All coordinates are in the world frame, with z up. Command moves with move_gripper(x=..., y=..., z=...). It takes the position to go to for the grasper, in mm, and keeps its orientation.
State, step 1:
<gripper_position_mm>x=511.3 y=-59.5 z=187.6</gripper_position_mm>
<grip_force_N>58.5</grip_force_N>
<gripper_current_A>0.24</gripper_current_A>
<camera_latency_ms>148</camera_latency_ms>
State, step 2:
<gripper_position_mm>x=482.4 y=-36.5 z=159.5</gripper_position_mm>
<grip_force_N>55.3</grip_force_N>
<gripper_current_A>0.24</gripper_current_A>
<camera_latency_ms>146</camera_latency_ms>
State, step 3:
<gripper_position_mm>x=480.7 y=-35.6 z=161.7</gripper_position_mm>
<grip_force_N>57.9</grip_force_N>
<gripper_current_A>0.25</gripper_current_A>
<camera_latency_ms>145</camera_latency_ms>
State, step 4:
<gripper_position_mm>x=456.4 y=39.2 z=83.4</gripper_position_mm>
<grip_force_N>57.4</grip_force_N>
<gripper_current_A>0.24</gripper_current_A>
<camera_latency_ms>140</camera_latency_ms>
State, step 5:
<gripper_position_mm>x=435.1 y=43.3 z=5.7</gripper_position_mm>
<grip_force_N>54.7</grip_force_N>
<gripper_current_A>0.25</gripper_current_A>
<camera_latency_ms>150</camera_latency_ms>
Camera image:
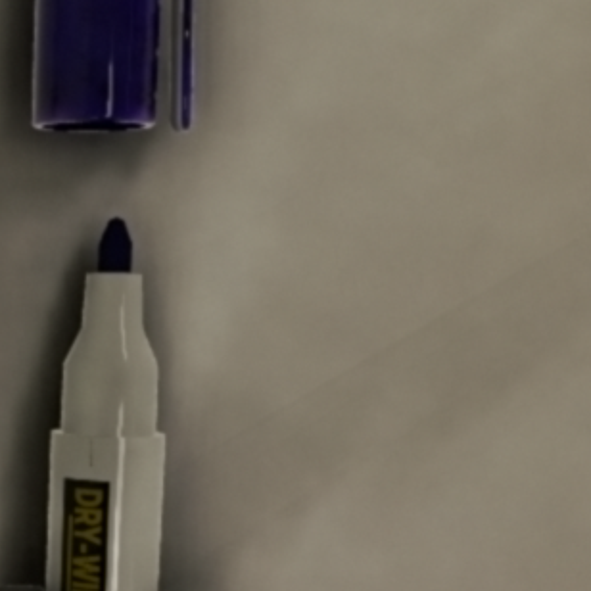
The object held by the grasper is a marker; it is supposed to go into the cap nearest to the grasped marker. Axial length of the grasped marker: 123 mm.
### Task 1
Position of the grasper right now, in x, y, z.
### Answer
x=435.1 y=43.3 z=5.7
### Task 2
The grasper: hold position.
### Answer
move_gripper(x=435.1, y=43.3, z=5.7)
